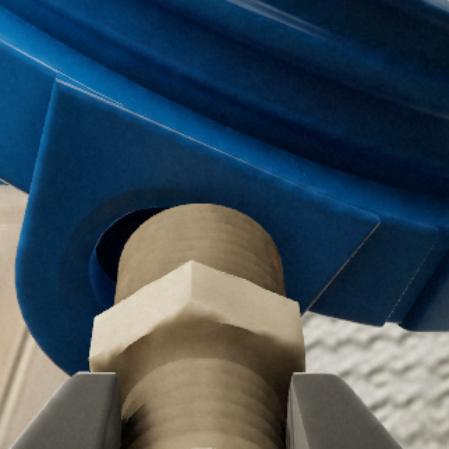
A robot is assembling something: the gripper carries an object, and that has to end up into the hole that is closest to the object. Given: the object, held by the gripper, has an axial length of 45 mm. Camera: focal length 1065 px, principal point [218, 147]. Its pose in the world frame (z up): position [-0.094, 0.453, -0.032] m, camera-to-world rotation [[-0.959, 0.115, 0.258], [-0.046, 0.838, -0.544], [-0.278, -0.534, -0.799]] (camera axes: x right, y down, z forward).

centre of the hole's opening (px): [159, 280]
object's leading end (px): [200, 270]
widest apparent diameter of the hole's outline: 178 px
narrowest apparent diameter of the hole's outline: 161 px
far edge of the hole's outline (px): [160, 360]
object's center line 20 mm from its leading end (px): [201, 437]
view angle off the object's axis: 33 degrees
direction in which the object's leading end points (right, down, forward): [-0.02, -0.44, 0.90]
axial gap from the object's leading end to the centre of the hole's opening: 14 mm
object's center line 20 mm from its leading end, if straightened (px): [208, 402]
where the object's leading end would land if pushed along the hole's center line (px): [196, 206]
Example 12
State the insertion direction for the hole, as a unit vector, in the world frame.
[0.25, -0.78, -0.58]
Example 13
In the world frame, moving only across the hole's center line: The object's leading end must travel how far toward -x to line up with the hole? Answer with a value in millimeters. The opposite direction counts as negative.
-5
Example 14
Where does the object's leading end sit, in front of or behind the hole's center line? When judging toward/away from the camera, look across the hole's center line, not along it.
in front
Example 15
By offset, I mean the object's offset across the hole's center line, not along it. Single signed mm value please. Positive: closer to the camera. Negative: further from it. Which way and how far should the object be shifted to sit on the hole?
-8
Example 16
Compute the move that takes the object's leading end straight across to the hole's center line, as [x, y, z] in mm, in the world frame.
[5.0, 5.1, -4.7]
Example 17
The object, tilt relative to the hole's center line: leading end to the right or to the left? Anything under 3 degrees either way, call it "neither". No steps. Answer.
neither
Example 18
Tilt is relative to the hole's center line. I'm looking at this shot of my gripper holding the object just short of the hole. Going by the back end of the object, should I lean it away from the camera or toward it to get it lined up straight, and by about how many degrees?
Toward the camera, 8°
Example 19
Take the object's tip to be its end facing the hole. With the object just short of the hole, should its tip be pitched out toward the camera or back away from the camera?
Back away from the camera
